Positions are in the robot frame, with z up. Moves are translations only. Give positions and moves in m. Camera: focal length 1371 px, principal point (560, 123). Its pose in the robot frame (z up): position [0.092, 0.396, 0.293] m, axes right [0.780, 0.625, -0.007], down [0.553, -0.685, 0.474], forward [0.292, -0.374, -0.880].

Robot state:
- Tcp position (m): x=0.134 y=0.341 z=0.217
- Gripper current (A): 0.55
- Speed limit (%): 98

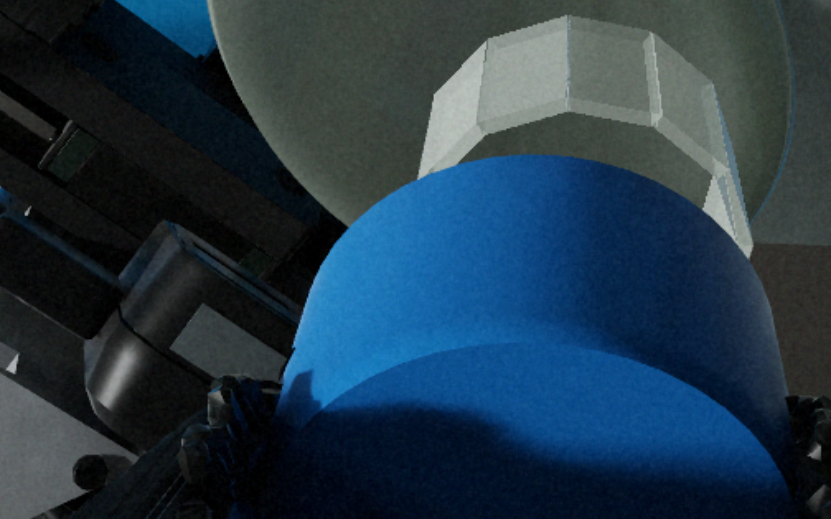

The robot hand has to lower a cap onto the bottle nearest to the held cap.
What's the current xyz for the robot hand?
x=0.134 y=0.341 z=0.217
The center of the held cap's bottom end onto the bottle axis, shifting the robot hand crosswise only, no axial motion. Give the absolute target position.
x=0.138 y=0.341 z=0.217
